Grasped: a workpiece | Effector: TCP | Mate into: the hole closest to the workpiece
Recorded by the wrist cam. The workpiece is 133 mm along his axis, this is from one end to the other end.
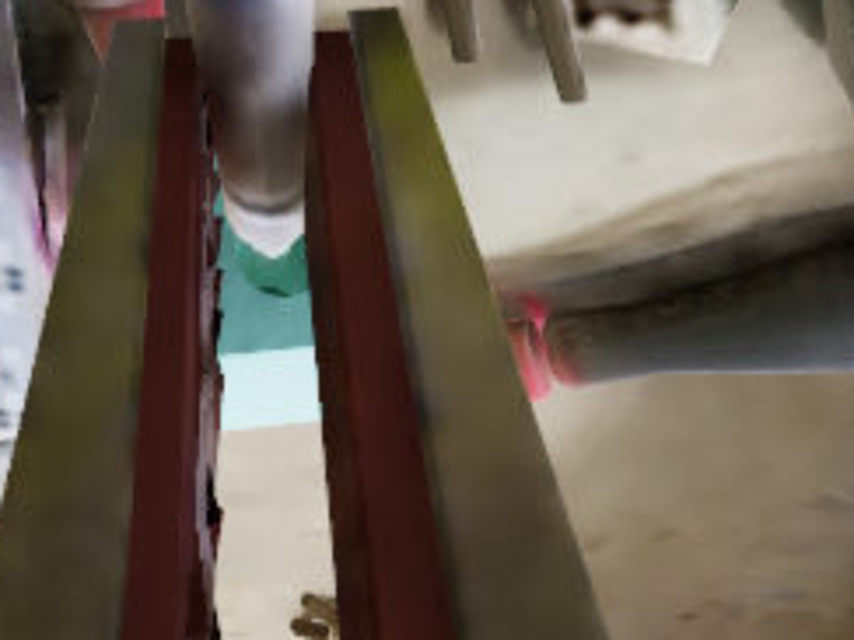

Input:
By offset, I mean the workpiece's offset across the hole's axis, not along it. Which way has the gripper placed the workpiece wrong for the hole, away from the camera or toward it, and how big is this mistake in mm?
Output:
Toward the camera, 2.0 mm.
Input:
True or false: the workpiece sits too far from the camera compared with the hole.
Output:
False
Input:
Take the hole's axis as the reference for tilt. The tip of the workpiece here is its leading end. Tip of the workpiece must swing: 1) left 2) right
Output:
1
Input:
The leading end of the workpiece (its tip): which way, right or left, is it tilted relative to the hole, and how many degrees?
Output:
Right, 6°
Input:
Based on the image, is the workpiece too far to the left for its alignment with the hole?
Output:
Yes
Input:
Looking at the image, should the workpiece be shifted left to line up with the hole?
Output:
No
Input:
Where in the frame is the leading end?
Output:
(272, 248)
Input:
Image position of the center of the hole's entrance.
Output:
(283, 249)
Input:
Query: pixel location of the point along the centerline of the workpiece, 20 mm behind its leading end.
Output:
(265, 164)
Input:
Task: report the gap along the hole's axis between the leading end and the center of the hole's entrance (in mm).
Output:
5.9 mm
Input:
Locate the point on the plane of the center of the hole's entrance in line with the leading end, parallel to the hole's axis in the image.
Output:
(268, 266)
